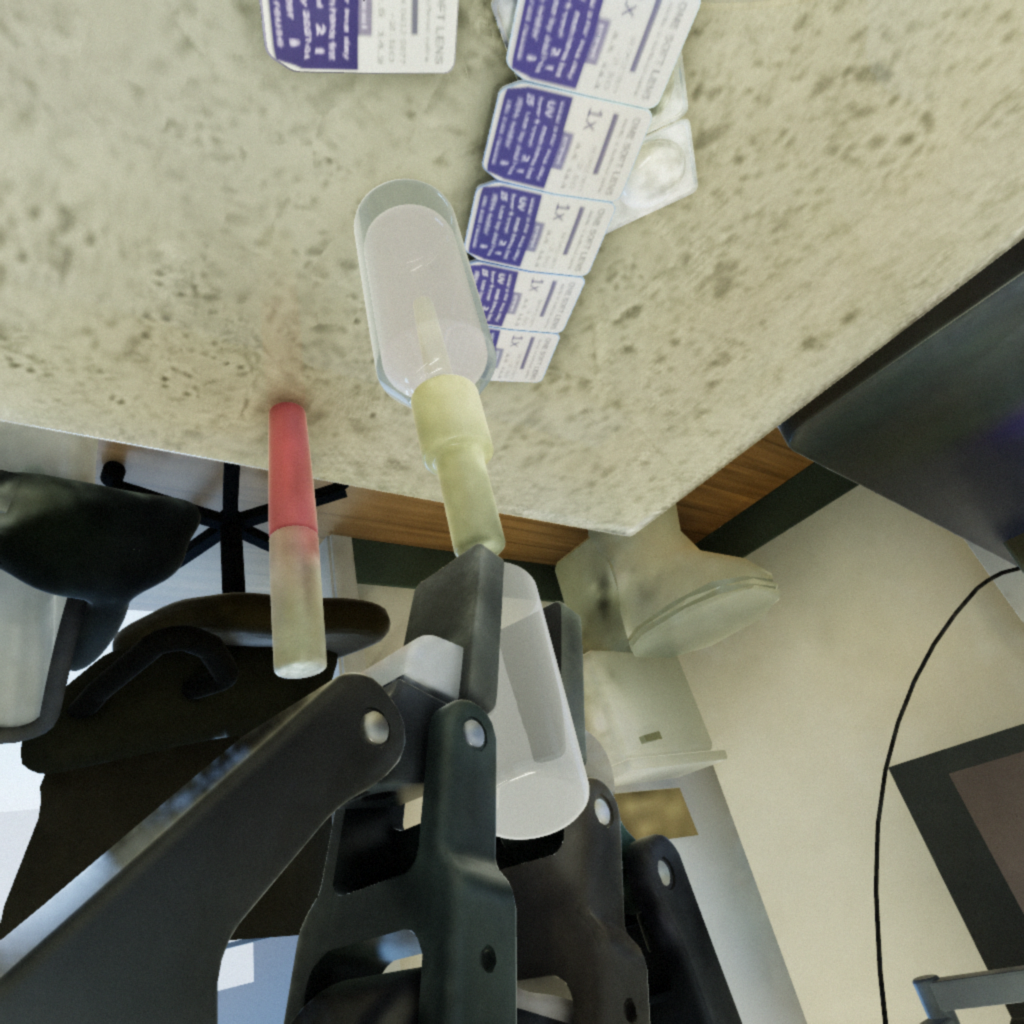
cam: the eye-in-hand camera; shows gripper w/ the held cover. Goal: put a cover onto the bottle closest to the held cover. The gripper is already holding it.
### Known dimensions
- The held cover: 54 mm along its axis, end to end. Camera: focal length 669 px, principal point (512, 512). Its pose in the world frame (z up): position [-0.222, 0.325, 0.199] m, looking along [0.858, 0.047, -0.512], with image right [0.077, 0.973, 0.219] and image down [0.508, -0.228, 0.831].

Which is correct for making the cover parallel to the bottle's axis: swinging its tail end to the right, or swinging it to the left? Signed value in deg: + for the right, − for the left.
+2
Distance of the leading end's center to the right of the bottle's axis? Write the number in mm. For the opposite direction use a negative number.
+0.1
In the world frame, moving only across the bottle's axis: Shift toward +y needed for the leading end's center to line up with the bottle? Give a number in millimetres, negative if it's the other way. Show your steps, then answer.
Move to the right ≈ -0.1 mm, along [0.01, 1.00, 0.00]
Move away from the viewer ≈ -6.4 mm, along [1.00, -0.01, 0.00]
y: -0.1 × 1.0 + -6.4 × -0.01 = 0.0 mm
So: 0.0
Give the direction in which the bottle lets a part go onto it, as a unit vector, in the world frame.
[0.00, 0.00, -1.00]
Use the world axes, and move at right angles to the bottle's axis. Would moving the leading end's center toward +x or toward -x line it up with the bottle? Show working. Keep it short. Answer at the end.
Move to the right ≈ -0.1 mm, along [0.01, 1.00, 0.00]
Move away from the viewer ≈ -6.4 mm, along [1.00, -0.01, 0.00]
x: -0.1 × 0.01 + -6.4 × 1.0 = -6.4 mm
So: -x
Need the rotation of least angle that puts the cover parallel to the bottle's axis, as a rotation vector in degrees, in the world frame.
[-2, 26, 0]
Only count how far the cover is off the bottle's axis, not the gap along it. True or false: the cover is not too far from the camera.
False
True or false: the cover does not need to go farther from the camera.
True
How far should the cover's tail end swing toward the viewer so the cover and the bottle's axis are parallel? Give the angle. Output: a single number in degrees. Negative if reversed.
-26
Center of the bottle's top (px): (481, 551)
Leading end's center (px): (492, 597)
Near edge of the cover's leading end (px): (484, 561)
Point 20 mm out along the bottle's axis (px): (499, 631)
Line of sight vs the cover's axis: 40°
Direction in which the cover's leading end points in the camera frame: [-0.13, -0.53, 0.84]
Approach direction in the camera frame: [-0.22, -0.83, 0.51]
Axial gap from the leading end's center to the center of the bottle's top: 9.2 mm
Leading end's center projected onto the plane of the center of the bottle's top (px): (484, 563)
